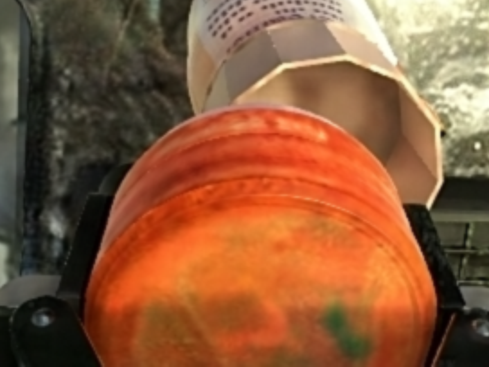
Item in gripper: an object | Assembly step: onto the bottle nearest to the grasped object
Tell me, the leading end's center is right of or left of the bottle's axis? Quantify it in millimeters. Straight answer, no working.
left, 21.0 mm

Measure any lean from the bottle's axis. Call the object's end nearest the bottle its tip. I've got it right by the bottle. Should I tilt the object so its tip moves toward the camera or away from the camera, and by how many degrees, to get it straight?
Tip away from the camera, 7°

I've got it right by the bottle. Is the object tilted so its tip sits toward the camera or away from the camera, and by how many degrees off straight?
Tip toward the camera, 7°

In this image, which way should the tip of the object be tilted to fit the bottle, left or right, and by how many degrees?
Left, 6 degrees

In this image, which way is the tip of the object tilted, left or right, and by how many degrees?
Right, 6 degrees

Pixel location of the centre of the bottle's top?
(326, 170)

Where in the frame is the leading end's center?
(255, 219)

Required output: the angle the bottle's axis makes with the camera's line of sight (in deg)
28°

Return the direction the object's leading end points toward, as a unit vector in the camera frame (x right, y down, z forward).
[-0.03, -0.37, 0.93]

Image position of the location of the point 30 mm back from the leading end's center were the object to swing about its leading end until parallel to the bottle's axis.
(268, 291)

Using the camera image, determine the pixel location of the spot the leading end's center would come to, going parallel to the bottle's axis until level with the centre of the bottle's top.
(251, 196)

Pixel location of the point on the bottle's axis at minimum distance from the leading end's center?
(335, 192)
